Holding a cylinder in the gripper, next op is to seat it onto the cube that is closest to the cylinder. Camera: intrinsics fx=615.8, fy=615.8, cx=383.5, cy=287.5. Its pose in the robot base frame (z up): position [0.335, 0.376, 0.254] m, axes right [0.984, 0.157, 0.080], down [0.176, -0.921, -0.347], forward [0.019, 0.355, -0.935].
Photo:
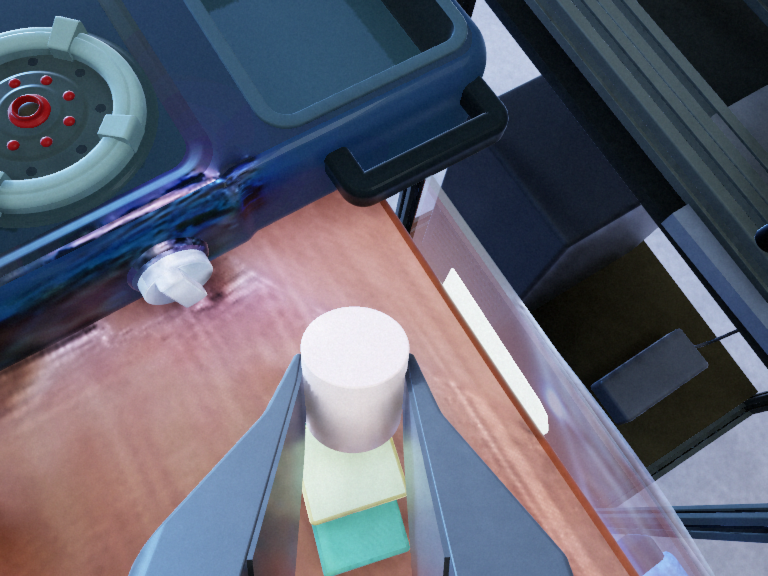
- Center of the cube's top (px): (347, 462)
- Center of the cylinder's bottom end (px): (353, 411)
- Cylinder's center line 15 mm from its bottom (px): (354, 379)
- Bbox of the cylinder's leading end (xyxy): [304, 373, 401, 453]
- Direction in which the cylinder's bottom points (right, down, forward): [-0.06, 0.73, 0.68]

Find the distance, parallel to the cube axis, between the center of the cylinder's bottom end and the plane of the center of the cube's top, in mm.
Hard to tell when looking along the axis: about 2 to 23 mm. A look from the side would help.
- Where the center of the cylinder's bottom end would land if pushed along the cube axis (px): (351, 416)
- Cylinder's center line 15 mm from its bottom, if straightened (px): (354, 402)

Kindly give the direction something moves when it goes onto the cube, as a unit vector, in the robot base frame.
[0.00, 0.00, -1.00]

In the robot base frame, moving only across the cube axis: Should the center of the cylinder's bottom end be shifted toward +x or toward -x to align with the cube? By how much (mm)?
+x, 1.2 mm

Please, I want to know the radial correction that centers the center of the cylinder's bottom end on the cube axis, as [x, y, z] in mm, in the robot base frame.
[1.2, -13.7, 0.0]

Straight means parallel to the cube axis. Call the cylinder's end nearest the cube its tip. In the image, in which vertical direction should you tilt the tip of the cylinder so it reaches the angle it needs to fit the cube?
Up

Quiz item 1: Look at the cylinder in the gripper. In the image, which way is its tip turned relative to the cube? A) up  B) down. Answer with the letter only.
B

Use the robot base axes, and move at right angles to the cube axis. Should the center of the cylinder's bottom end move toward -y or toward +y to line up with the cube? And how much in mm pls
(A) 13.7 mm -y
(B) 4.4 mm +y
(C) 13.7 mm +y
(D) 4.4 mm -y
A

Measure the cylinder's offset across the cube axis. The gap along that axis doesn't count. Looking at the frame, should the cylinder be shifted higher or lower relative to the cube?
Lower

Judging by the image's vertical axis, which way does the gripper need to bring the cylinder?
Down
